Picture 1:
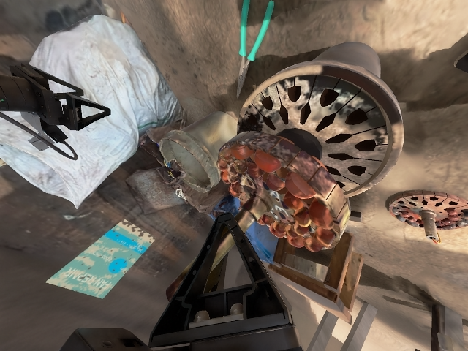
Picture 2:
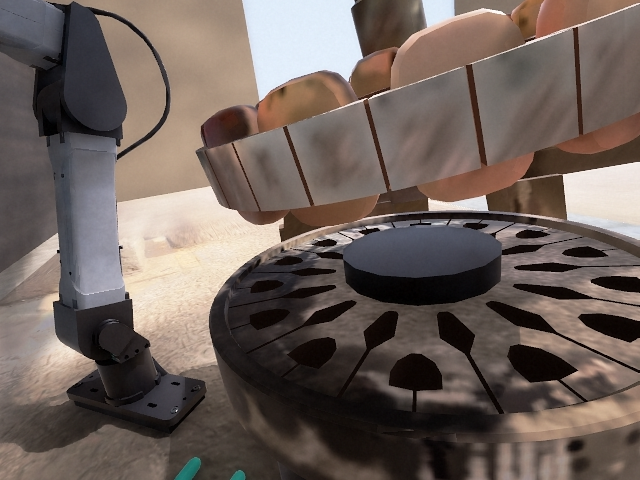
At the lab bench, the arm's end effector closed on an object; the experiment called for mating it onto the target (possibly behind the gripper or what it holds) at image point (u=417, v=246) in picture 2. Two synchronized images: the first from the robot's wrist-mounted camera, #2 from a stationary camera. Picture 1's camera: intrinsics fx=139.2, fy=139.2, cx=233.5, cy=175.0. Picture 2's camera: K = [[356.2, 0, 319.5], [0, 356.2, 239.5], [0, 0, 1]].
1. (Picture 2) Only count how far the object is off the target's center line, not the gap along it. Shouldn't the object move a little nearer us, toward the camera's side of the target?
No
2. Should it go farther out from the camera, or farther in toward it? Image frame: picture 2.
Farther out from the camera, 11 mm.
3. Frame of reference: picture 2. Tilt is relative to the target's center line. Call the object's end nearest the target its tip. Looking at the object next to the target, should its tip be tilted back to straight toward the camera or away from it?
Its tip should be tilted back toward the camera.
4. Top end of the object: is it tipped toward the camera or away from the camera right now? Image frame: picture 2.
toward
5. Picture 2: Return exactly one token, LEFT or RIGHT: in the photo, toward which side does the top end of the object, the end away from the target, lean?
LEFT
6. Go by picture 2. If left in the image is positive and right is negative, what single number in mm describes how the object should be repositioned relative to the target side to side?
+2 mm
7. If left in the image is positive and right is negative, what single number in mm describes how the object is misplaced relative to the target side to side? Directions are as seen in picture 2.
-2 mm
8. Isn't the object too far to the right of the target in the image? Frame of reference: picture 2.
Yes
